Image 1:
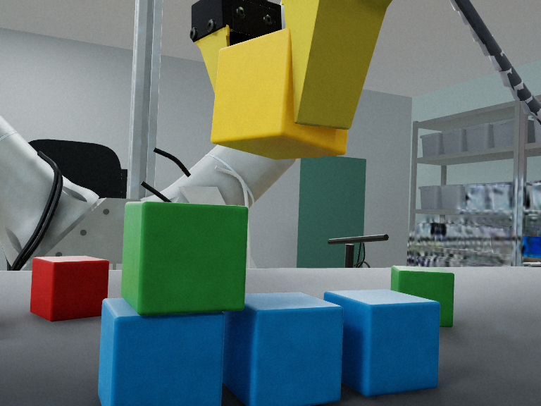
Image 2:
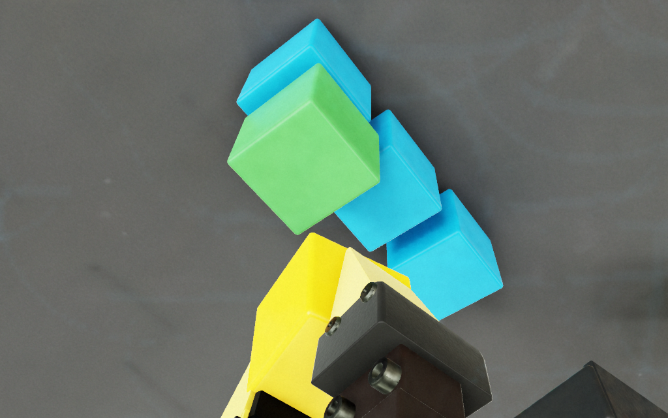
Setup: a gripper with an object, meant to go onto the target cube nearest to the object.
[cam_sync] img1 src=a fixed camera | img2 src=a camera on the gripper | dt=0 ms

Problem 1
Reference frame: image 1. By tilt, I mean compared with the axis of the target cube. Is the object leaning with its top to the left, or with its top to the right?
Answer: Top to the right

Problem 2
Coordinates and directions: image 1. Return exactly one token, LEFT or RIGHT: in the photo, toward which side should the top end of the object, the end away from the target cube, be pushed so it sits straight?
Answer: LEFT

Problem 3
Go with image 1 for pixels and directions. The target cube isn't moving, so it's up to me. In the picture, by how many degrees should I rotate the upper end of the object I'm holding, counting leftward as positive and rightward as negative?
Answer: 3°

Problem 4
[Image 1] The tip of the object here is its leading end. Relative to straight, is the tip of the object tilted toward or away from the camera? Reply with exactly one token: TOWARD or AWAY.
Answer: TOWARD

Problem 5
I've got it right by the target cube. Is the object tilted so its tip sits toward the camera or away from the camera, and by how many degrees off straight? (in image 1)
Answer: Tip toward the camera, 3°

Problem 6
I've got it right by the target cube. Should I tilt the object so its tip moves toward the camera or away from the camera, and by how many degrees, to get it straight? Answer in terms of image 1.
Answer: Tip away from the camera, 3°

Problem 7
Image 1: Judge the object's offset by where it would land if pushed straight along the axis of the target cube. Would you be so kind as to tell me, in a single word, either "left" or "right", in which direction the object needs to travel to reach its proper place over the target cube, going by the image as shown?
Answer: right

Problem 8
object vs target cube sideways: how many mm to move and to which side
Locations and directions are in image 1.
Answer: 3 mm, right

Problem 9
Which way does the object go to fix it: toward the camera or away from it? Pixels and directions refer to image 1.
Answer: Away from the camera, 13 mm.

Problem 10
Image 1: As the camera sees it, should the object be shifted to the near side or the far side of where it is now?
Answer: the far side
